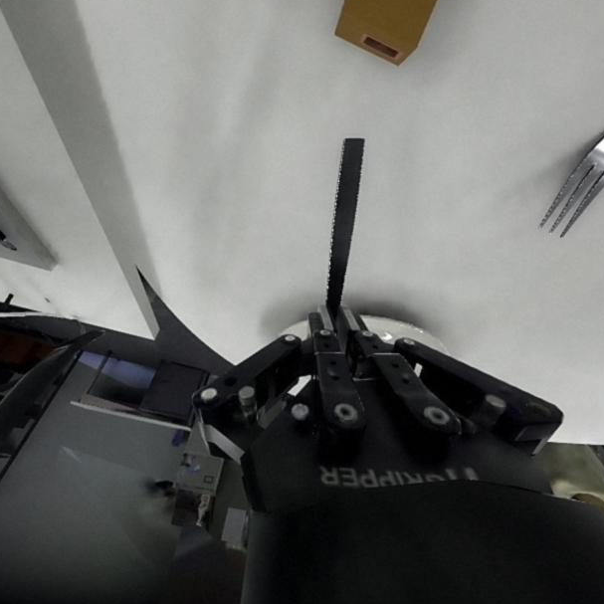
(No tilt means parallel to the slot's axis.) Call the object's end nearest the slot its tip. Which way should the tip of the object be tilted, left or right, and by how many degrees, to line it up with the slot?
Right, 18 degrees

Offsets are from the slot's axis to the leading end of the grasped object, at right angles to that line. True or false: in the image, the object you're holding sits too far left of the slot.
False

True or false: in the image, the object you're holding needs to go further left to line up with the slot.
True
